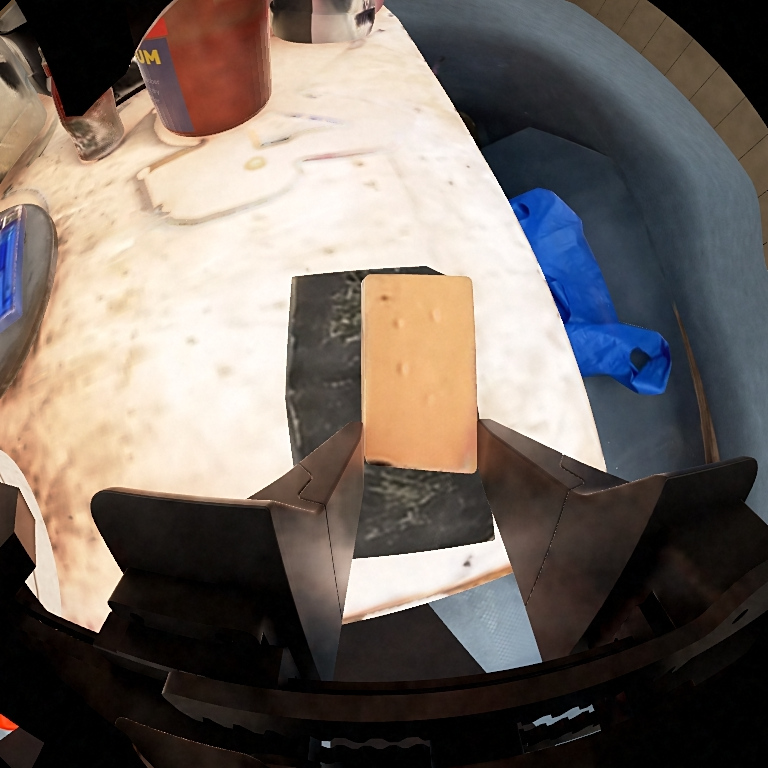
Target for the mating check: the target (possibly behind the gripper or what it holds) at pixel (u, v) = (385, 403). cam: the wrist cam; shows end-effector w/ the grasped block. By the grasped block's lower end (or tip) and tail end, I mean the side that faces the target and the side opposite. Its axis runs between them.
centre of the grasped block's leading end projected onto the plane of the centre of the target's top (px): (406, 376)
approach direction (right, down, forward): [-0.14, 0.24, 0.96]
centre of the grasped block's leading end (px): (413, 368)
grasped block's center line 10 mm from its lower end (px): (417, 364)

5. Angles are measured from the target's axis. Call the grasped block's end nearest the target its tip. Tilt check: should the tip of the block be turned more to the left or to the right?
left

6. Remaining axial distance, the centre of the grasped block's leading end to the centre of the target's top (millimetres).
Hard to tell from nearly end-on: probably 0 to 13 mm. A side view would help.
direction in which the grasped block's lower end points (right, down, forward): [-0.07, 0.08, 0.99]

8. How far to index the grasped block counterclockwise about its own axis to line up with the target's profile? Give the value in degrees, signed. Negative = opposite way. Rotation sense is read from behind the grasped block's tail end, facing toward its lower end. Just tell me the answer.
5.4

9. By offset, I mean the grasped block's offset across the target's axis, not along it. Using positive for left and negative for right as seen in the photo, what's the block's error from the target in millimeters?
-7.8 mm

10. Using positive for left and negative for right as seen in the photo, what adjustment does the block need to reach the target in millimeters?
+7.8 mm

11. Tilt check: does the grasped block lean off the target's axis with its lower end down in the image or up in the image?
up

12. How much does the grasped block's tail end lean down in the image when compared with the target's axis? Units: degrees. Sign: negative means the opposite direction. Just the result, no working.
9.4

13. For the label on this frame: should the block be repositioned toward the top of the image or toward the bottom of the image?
Bottom

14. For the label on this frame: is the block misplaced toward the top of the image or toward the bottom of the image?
Top
